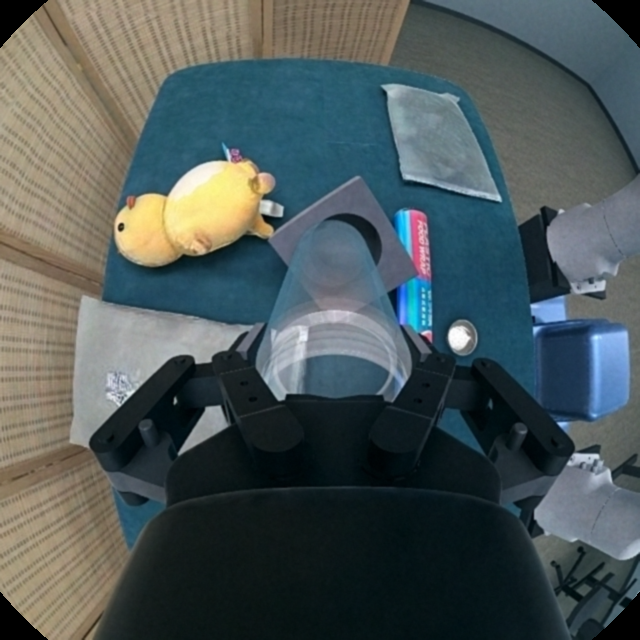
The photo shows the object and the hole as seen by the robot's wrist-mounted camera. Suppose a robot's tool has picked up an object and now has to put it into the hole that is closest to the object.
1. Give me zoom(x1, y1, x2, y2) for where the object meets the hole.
zoom(190, 160, 460, 430)
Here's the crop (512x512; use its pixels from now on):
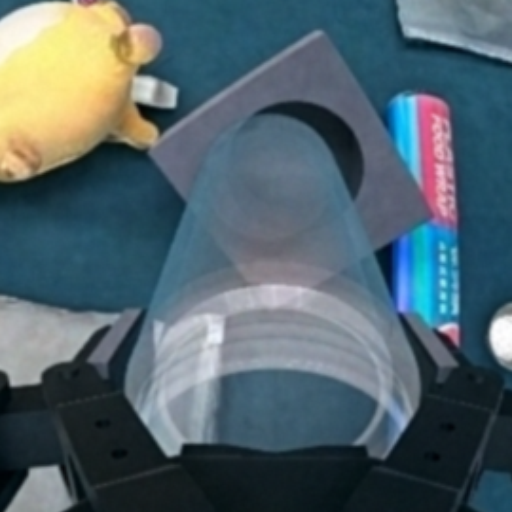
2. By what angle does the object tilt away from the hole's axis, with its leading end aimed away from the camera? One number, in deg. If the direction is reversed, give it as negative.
-1
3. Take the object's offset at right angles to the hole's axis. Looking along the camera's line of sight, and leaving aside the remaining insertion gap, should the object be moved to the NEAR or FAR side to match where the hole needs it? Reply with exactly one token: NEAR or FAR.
NEAR
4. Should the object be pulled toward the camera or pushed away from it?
pulled
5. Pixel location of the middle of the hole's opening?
(295, 169)
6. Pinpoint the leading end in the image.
(269, 177)
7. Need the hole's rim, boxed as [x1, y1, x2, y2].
[225, 101, 363, 233]
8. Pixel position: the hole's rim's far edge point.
(298, 233)
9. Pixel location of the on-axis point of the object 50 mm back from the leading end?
(270, 213)
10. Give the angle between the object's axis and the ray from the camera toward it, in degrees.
17°
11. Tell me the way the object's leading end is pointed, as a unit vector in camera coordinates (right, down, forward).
[0.03, -0.51, 0.86]
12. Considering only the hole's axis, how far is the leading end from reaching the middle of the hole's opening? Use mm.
Can't tell exactly from this far: roughly 0 to 12 mm. A closer look would help.
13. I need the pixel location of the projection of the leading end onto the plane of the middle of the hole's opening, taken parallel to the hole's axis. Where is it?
(269, 175)
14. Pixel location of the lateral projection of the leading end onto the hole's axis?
(295, 171)
